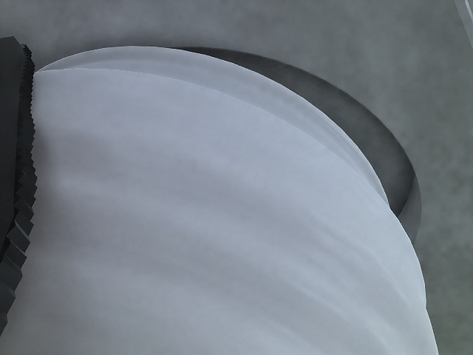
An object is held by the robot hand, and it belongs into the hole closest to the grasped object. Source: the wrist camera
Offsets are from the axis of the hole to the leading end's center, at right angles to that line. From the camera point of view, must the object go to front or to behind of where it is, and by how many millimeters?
To behind, 10.2 mm
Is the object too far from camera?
No
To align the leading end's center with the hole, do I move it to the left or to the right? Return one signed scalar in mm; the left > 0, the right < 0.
-4.5
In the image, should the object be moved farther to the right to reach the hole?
Yes
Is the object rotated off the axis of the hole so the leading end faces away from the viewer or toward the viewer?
away
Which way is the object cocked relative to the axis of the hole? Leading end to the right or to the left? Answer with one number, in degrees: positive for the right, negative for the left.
3
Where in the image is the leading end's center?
(185, 224)
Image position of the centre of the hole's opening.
(218, 217)
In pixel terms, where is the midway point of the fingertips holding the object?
(152, 244)
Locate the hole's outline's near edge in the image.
(265, 56)
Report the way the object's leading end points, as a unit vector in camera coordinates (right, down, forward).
[0.20, -0.66, 0.72]
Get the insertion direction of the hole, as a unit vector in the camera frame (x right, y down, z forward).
[0.15, -0.70, 0.70]
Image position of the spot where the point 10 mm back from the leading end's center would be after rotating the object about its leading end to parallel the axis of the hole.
(166, 287)
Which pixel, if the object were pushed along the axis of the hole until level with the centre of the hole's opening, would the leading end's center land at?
(201, 168)
